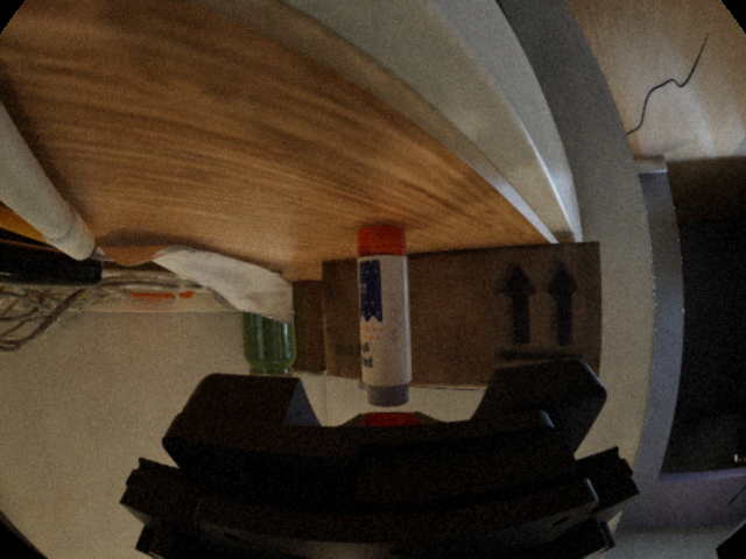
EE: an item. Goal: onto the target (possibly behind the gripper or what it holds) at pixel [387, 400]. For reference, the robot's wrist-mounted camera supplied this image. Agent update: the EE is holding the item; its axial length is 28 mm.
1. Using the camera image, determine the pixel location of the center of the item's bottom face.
(388, 412)

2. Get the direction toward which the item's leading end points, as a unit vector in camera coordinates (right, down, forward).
[0.00, -0.92, 0.39]

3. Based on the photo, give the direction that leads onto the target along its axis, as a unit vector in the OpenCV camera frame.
[-0.02, -1.00, 0.06]

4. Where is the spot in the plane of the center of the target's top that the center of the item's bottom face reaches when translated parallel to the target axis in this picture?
(388, 400)

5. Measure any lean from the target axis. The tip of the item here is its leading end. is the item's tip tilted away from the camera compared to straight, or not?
yes

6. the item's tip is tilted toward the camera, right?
no
